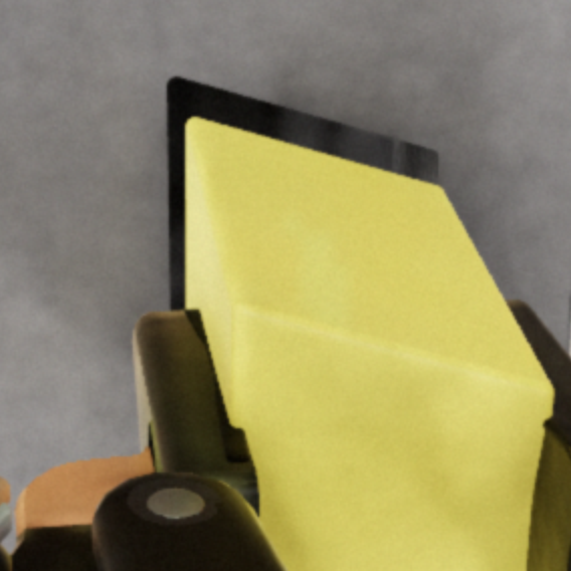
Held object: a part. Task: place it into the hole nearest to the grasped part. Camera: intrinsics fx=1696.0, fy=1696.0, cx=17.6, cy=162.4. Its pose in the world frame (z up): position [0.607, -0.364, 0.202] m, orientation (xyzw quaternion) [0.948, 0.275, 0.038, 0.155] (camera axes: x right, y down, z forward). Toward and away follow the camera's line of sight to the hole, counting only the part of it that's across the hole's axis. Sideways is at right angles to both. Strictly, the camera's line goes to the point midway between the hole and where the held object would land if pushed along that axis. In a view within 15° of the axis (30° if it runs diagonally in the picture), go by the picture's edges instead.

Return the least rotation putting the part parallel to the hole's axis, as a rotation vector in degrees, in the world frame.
[-4, -4, 0]
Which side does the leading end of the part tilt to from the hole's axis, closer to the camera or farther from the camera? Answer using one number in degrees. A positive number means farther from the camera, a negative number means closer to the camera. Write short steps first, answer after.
If it were straight, the part would be seen about 25° from end-on
It's seen about 31° from end-on
Its tail end leans 31 - 25 = 6° farther from the camera, so its leading end points closer to the camera
Answer: -6
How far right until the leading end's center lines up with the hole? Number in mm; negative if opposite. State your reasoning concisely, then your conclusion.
Leading end at (309, 316), hole at (301, 290)
Gap along the axis ≈ 8.1 mm
Pushed straight in, it lands at (298, 287)
Its miss has a component of 1.6 px left
Scale that way ≈ 9.02 px/mm
Offset = 1.6 / 9.02 = 0.2 mm
Answer: +0.2
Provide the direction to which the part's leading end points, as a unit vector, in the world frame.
[-0.06, 0.07, -1.00]
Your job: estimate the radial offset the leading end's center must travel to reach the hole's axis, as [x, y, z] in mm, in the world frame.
[0.5, -0.1, 0.0]
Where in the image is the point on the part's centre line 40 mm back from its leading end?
(385, 544)
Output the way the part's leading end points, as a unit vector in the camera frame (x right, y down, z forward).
[0.00, -0.40, 0.91]
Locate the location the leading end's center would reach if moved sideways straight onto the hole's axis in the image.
(312, 319)
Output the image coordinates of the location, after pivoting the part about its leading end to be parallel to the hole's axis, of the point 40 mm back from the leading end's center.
(380, 505)
